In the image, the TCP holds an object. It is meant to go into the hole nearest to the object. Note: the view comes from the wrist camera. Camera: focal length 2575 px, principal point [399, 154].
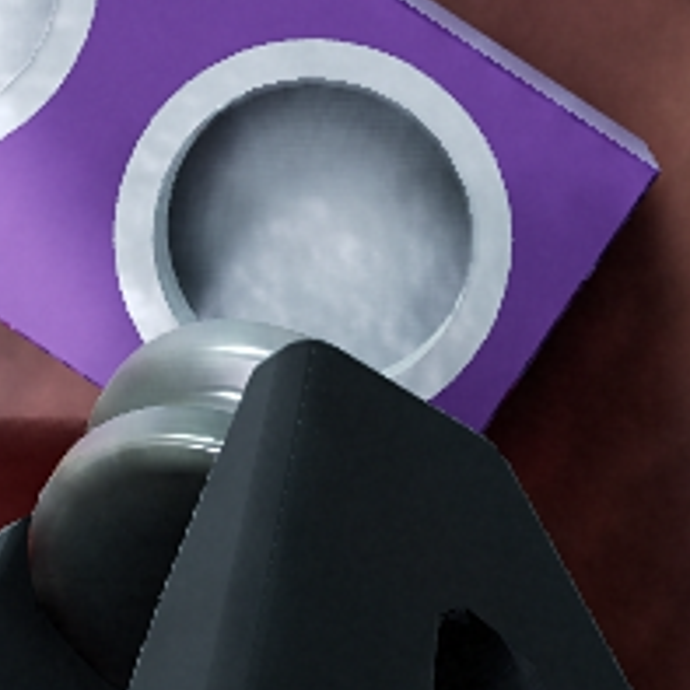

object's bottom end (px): [258, 458]
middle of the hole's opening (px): [312, 238]
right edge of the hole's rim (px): [473, 239]

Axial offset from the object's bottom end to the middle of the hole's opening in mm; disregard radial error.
Can't tell exactly from nearly end-on: about 34 to 52 mm. A look from the side would settle it.
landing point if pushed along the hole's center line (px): [322, 349]

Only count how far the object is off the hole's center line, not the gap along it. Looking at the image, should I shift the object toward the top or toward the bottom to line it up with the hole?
Shift it toward the top of the image.

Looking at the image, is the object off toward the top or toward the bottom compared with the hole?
It's off toward the bottom of the image.

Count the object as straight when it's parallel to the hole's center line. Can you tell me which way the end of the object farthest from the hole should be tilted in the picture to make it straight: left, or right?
Right

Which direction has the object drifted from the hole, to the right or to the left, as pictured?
It has drifted to the right.

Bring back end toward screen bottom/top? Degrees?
Toward screen top, 23°

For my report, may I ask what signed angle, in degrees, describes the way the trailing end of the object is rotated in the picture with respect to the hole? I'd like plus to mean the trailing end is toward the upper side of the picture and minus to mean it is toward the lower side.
-23°
